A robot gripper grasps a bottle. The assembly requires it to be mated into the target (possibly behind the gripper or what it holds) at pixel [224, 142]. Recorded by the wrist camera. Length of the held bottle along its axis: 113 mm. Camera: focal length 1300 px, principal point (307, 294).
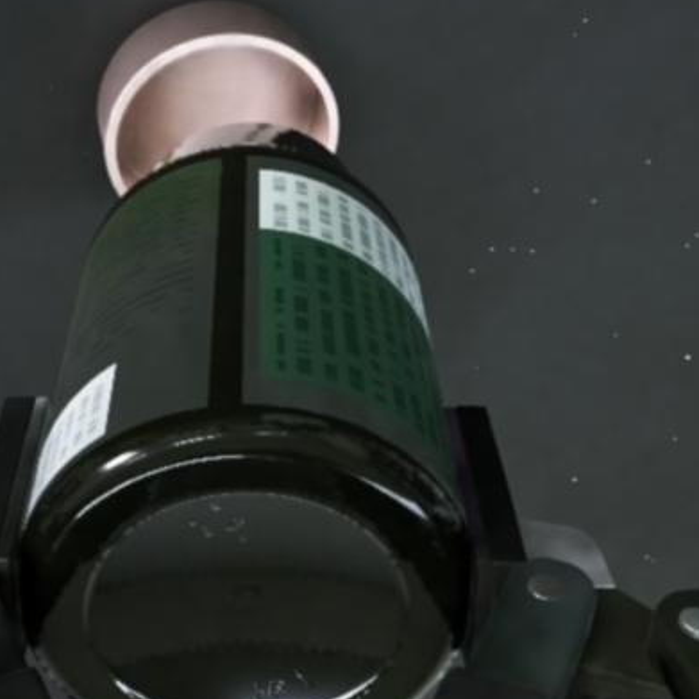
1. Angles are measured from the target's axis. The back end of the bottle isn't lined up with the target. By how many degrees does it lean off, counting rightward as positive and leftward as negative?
-9.6°
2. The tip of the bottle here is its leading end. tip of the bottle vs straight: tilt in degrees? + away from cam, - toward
+10.3°
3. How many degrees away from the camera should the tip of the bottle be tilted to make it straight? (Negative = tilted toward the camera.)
-10.3°
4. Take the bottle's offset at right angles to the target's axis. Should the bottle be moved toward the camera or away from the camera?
toward the camera
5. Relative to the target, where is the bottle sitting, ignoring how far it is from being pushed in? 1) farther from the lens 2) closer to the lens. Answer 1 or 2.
1
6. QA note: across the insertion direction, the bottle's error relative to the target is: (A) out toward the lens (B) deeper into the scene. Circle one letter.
B
